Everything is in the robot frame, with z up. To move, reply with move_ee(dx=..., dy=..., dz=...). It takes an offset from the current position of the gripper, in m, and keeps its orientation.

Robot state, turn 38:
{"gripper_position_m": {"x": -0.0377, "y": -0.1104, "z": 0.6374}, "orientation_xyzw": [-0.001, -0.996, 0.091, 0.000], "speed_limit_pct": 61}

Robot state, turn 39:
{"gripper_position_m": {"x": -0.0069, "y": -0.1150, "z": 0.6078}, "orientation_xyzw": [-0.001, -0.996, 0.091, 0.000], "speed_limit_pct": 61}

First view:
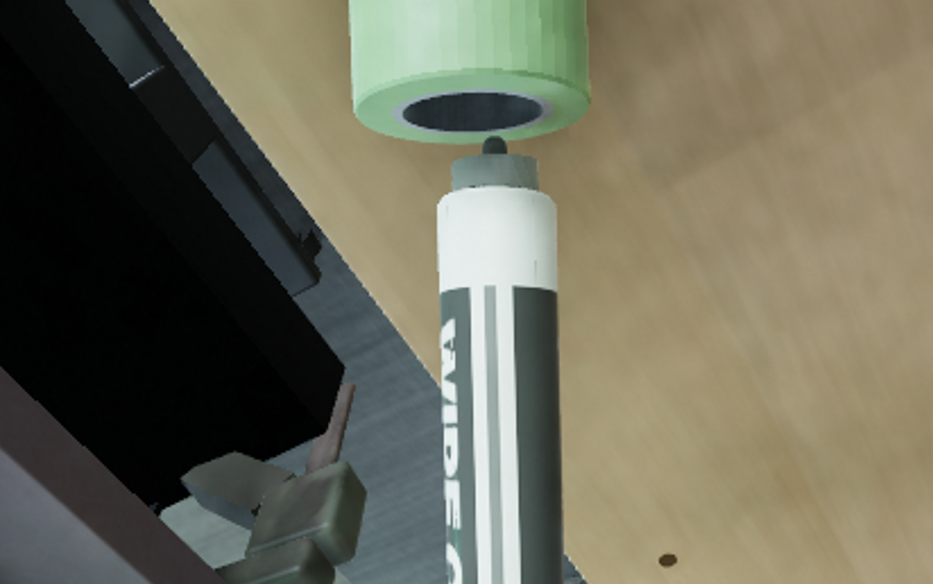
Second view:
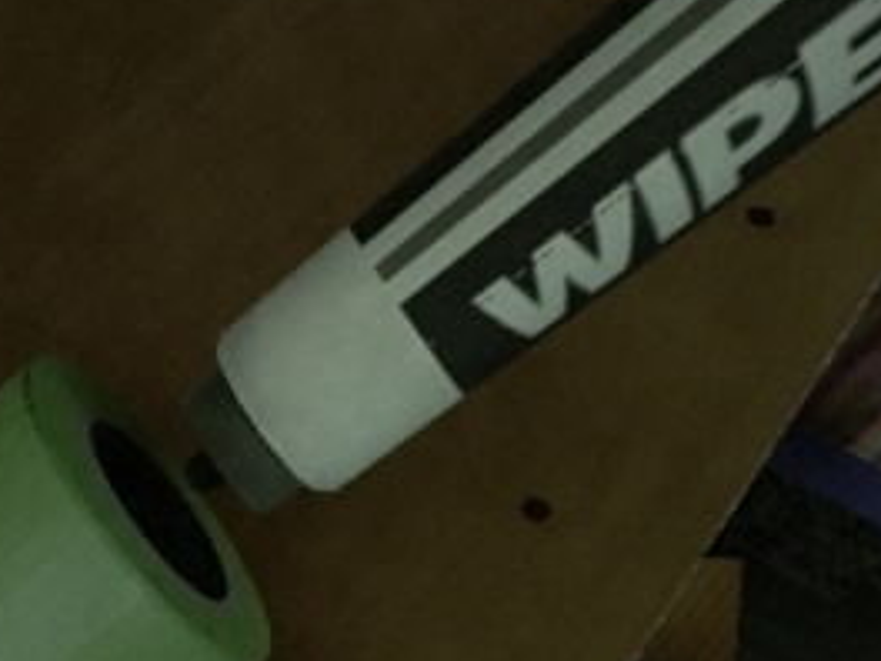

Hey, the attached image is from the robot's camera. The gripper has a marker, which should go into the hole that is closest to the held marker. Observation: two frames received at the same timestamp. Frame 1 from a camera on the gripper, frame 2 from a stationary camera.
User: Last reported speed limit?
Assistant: 61%
